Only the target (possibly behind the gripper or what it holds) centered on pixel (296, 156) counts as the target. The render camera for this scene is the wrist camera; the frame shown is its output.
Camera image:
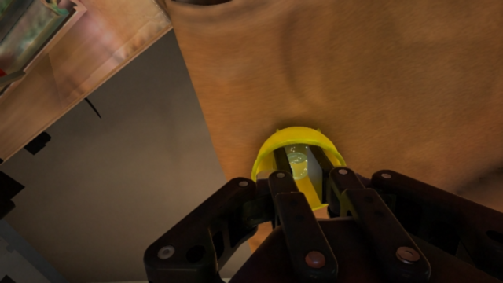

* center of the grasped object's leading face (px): (294, 164)
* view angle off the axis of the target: 36°
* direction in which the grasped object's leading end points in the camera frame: [-0.03, -0.36, 0.93]
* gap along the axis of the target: 5.6 mm
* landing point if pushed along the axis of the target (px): (294, 159)
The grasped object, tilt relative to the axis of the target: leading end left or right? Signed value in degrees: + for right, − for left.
-8
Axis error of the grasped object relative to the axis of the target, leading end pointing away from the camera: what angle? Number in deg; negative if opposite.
10
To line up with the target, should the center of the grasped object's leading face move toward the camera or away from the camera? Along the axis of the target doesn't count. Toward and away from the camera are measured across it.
toward
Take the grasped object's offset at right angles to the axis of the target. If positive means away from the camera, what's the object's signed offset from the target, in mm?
+2.7 mm
